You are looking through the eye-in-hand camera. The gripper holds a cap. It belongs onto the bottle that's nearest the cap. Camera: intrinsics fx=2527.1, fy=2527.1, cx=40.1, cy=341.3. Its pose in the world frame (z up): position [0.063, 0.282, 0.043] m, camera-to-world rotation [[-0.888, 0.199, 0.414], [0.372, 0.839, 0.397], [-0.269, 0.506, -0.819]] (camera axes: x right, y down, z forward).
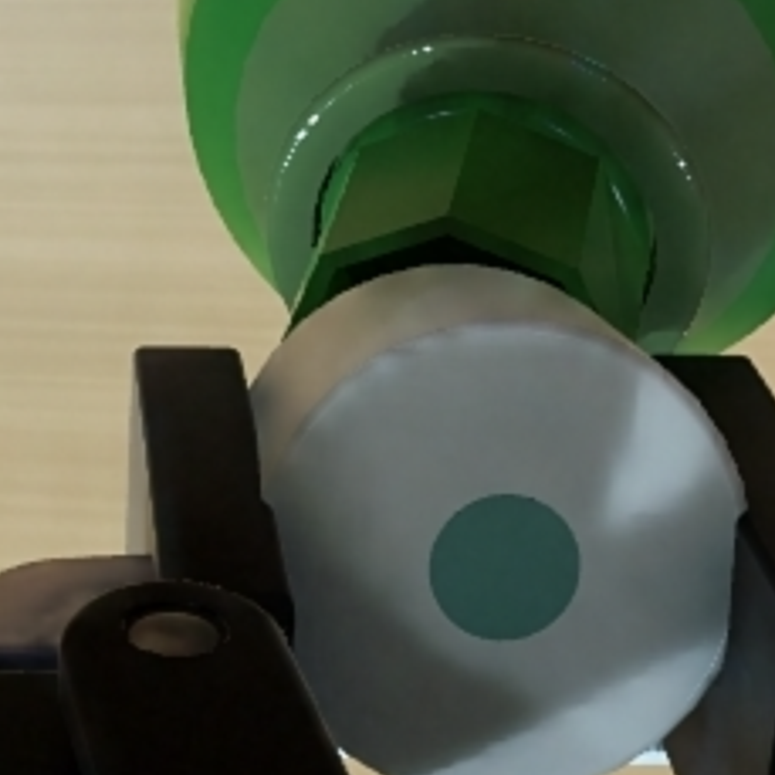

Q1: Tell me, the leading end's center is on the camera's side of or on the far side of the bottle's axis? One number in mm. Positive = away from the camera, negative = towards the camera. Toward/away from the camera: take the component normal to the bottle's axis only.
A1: 2.4

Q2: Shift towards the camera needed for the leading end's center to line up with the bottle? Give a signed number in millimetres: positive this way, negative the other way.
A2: 2.4

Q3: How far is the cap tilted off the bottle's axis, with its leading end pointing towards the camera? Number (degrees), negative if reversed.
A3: -23.0

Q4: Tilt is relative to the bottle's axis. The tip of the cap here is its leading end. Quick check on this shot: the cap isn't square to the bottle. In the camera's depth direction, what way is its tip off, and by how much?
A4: Away from the camera, 23.0°

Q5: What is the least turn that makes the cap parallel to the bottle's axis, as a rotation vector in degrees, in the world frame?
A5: [-13, 23, 0]

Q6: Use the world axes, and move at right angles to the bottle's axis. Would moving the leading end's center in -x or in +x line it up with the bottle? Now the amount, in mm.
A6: 0.3 mm +x

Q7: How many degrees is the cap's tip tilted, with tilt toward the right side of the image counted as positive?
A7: -12.7°

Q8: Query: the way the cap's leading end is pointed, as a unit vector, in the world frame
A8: [0.38, 0.22, -0.90]
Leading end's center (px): [444, 481]
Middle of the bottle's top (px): [447, 371]
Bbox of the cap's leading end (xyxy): [222, 262, 666, 693]
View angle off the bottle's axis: 32.3°
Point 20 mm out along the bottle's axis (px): [404, 534]
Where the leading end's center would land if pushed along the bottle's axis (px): [463, 405]
